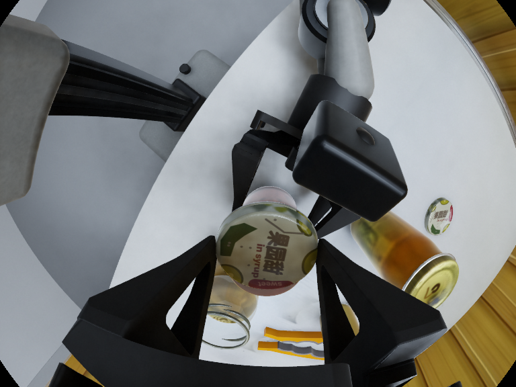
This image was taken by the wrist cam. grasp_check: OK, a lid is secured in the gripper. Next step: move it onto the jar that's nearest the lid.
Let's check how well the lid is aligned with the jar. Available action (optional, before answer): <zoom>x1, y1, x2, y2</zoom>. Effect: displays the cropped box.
<zoom>170, 90, 390, 310</zoom>
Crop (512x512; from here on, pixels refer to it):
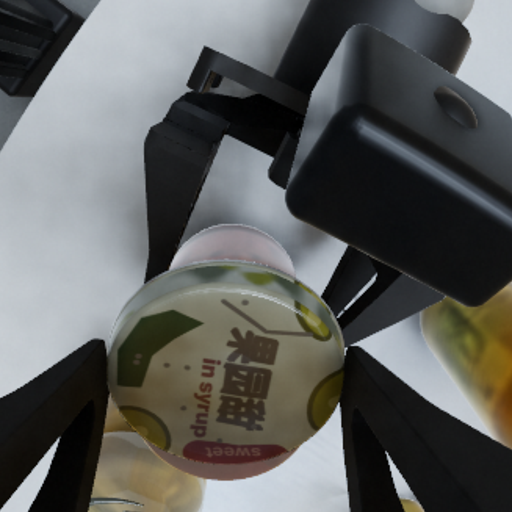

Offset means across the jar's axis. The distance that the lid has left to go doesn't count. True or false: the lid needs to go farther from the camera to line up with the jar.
True

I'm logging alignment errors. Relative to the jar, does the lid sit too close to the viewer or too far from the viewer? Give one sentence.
It sits too close to the viewer.

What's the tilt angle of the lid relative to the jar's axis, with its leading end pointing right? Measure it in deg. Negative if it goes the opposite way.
-1

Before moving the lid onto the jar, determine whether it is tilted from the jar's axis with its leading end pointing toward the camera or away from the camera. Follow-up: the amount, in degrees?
toward, 9°

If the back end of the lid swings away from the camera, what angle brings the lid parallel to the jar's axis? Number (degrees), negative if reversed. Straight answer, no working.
-9
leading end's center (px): [225, 364]
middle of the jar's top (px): [222, 420]
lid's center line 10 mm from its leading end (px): [224, 390]
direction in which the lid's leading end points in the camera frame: [0.06, -0.40, 0.91]
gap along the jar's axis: 8.4 mm
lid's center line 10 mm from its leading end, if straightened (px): [224, 384]
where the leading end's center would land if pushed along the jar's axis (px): [226, 348]
